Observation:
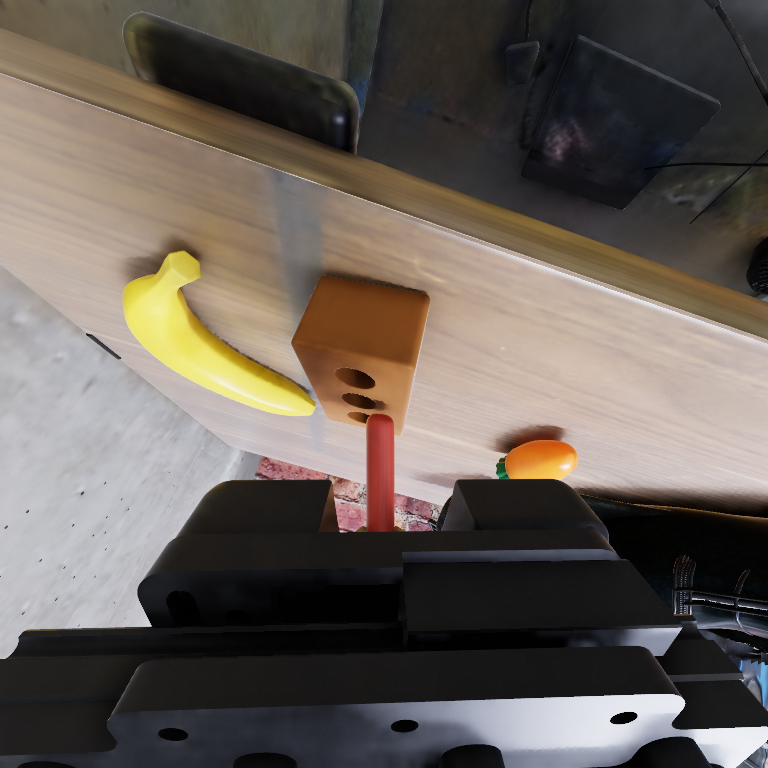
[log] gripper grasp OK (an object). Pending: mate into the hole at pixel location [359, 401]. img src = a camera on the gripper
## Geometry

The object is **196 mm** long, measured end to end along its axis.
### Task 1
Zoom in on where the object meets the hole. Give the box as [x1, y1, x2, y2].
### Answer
[290, 340, 480, 530]
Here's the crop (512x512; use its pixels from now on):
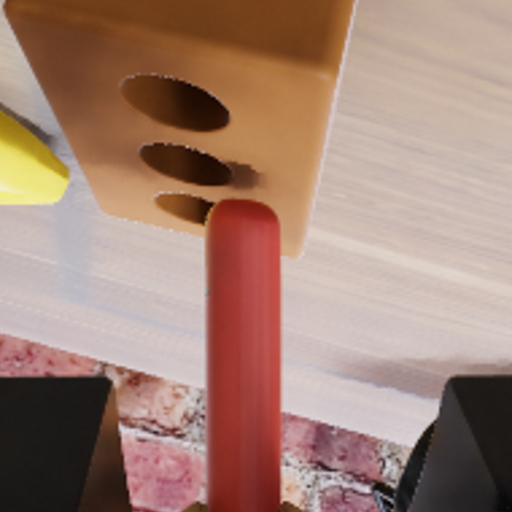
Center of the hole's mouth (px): (185, 165)
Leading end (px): (242, 200)
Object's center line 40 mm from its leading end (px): (227, 411)
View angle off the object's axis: 75°
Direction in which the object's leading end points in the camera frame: [0.07, -0.94, 0.35]
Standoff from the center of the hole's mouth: 5.2 mm
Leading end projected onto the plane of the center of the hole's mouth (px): (248, 177)
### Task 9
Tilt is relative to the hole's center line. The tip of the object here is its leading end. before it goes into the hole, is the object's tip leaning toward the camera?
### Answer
yes
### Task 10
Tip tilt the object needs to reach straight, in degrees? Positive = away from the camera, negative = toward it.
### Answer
+4°
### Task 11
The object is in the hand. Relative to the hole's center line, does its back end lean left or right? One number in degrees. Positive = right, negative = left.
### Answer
10
